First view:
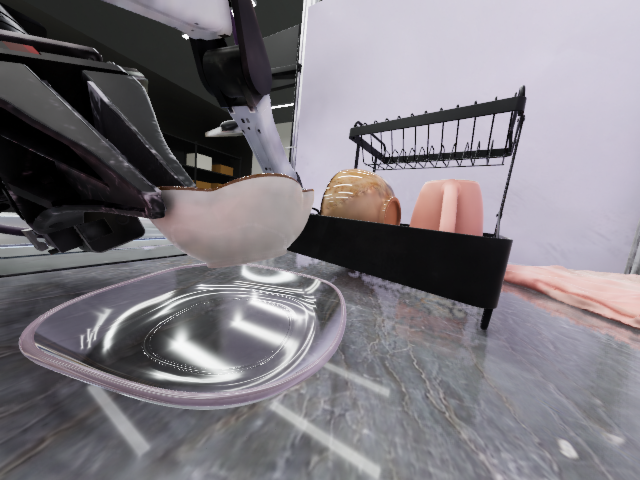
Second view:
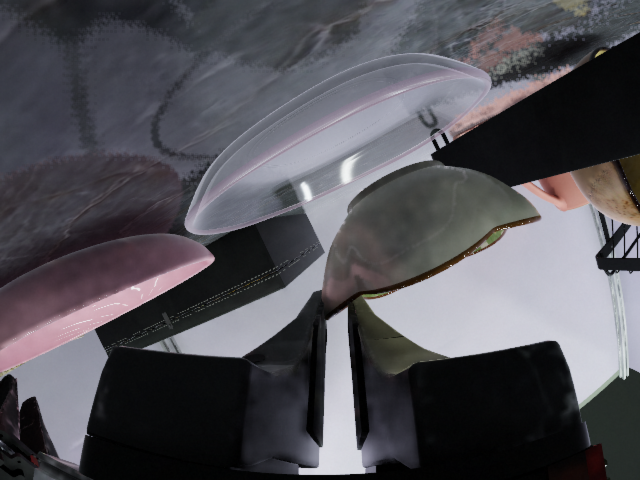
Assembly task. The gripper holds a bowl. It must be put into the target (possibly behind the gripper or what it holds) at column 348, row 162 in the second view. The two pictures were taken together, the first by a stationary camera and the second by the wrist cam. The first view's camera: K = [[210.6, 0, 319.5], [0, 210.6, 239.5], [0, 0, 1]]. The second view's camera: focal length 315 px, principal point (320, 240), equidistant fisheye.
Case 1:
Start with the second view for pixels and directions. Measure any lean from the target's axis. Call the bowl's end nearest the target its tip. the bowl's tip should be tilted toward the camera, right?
yes
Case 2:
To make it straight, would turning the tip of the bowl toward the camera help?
Yes
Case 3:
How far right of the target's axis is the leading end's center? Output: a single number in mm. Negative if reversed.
14.1
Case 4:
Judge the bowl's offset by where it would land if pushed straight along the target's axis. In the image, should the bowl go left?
Yes
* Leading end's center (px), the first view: (249, 259)
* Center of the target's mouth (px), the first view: (230, 296)
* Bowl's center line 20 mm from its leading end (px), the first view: (244, 230)
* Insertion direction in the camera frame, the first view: [-0.10, 0.99, 0.13]
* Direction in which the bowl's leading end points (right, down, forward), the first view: [0.15, 0.99, 0.04]
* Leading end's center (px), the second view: (396, 189)
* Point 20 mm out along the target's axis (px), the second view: (368, 201)
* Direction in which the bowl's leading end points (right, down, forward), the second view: [-0.37, -0.90, 0.24]
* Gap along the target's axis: 20.8 mm
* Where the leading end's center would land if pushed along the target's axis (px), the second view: (375, 149)
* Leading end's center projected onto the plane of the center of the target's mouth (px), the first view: (247, 289)
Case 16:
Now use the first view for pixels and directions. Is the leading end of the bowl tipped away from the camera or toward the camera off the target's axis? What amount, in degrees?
Toward, 10°
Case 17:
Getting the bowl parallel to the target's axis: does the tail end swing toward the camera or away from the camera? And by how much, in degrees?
Toward, 10°
